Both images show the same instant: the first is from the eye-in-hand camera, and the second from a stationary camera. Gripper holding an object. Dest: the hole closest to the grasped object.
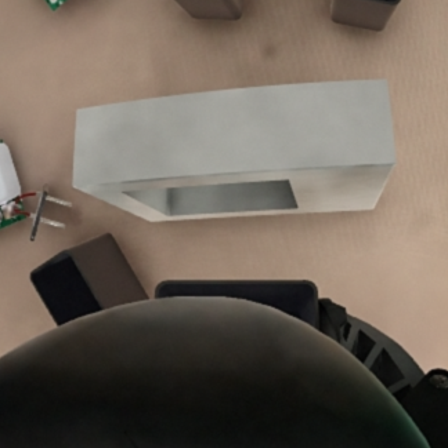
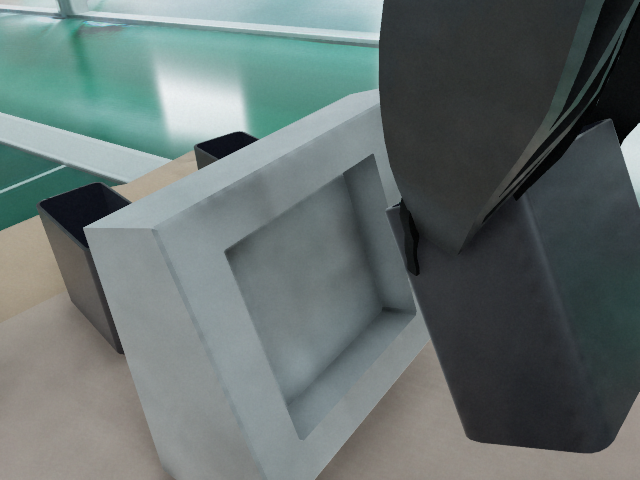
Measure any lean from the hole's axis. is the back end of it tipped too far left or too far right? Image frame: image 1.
left
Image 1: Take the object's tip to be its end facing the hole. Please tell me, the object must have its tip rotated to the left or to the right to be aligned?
To the left.
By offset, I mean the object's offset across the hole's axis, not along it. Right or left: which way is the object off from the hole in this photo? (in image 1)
It's off to the right.
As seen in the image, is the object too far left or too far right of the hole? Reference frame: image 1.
Too far right
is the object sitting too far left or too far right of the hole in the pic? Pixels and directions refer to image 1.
too far right
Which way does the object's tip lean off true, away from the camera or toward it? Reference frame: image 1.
Away
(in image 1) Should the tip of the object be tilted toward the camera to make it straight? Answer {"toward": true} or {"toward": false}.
{"toward": true}
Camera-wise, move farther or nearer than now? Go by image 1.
Farther
